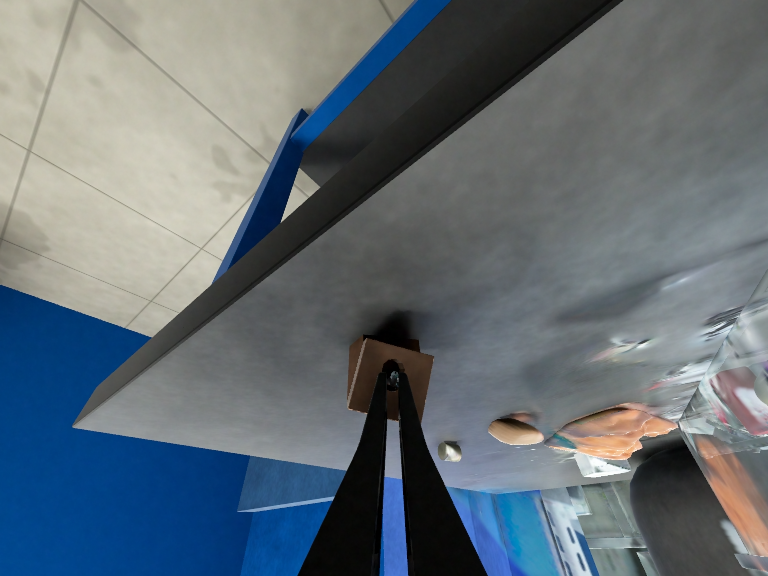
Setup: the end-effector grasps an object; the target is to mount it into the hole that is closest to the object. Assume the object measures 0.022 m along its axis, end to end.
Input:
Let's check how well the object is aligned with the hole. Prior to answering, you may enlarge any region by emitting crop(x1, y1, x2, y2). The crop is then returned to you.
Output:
crop(360, 340, 460, 440)
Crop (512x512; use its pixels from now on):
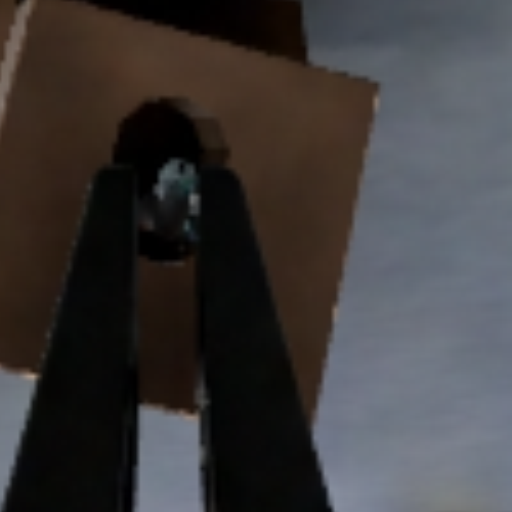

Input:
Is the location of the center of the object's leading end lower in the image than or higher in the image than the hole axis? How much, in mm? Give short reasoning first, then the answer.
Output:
Leading end at (166, 227), hole at (171, 154)
Gap along the axis ≈ 6.6 mm
Pushed straight in, it lands at (154, 223)
Its miss has a component of 68.6 px down in the image
Scale that way ≈ 10.98 px/mm
Offset = 68.6 / 10.98 = 6.2 mm
So: Lower, 6.2 mm

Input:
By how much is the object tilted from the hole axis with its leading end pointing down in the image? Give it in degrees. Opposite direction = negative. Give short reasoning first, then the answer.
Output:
Leading end at (166, 227)
20 mm back along its center line: (177, 184)
If it were straight, that would be at (210, 243)
The difference has a component of 58.8 px up in the image
At about 13.52 px/mm, that's 58.8 / 13.52 = 4.3 mm
Its back end leans asin(4.3 / 20) = 12° that way, so its leading end points down in the image
So: 12

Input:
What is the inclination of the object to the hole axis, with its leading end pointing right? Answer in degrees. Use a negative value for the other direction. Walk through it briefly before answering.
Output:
Leading end at (166, 227)
20 mm back along its center line: (177, 184)
If it were straight, that would be at (210, 243)
The difference has a component of 30.7 px left
At about 12.65 px/mm, that's 30.7 / 12.65 = 2.4 mm
Its back end leans asin(2.4 / 20) = 7° that way, so its leading end points right
So: 7
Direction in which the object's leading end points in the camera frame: [-0.02, 0.47, 0.88]
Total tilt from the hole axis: 14°
